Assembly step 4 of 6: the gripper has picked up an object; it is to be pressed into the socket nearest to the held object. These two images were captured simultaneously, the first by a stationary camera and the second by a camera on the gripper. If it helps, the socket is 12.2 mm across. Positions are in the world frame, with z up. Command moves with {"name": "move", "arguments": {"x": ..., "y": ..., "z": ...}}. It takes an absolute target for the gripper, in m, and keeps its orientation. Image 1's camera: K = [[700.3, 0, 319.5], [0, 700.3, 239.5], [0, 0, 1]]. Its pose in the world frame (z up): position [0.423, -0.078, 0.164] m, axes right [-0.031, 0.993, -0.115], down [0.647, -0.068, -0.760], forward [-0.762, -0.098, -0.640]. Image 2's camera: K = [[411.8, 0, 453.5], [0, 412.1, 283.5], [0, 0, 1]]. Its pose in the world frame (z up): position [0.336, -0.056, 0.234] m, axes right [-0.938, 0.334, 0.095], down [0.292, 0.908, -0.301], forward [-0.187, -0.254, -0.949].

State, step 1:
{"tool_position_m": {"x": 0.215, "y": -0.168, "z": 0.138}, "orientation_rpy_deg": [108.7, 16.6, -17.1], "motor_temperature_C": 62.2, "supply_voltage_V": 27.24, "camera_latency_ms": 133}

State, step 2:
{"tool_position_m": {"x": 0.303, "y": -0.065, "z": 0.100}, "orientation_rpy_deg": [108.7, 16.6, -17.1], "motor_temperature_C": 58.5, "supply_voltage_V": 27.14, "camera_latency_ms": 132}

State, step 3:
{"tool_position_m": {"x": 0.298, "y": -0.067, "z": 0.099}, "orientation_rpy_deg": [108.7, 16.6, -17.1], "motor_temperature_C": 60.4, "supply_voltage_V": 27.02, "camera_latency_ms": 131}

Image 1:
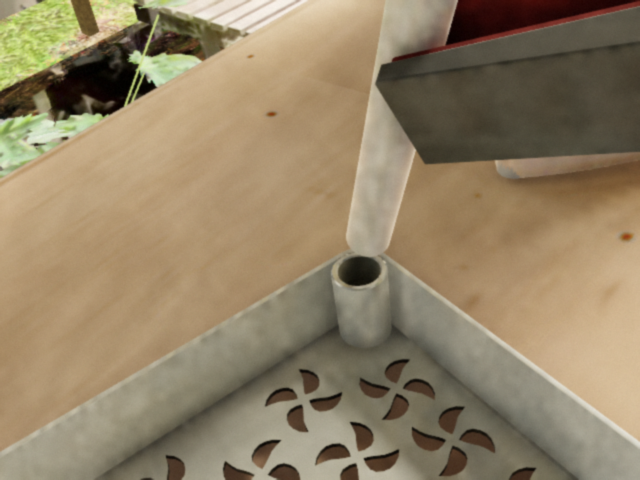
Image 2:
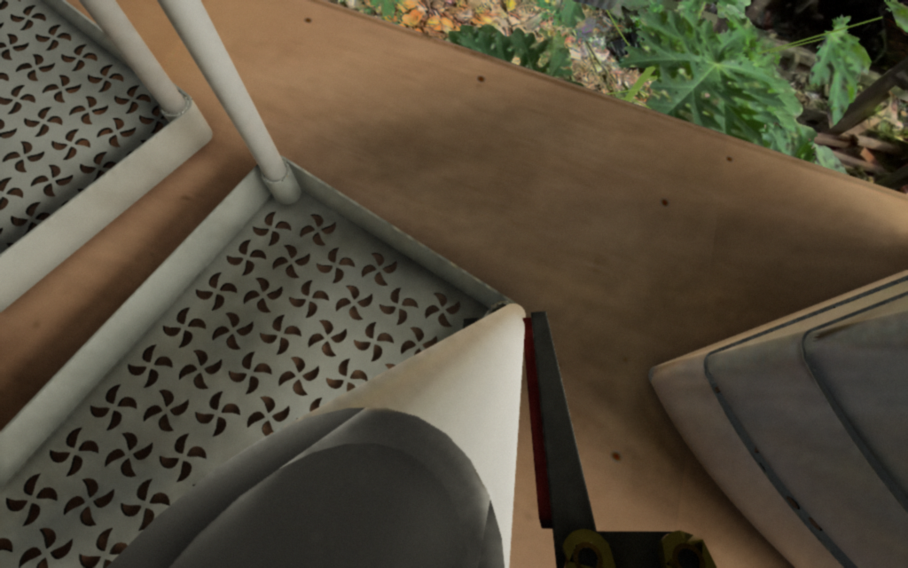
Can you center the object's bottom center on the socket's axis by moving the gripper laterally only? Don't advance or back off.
{"name": "move", "arguments": {"x": 0.299, "y": -0.070, "z": 0.099}}
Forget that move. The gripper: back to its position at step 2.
{"name": "move", "arguments": {"x": 0.303, "y": -0.065, "z": 0.100}}
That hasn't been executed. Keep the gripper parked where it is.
{"name": "move", "arguments": {"x": 0.298, "y": -0.067, "z": 0.099}}
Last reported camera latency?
131 ms
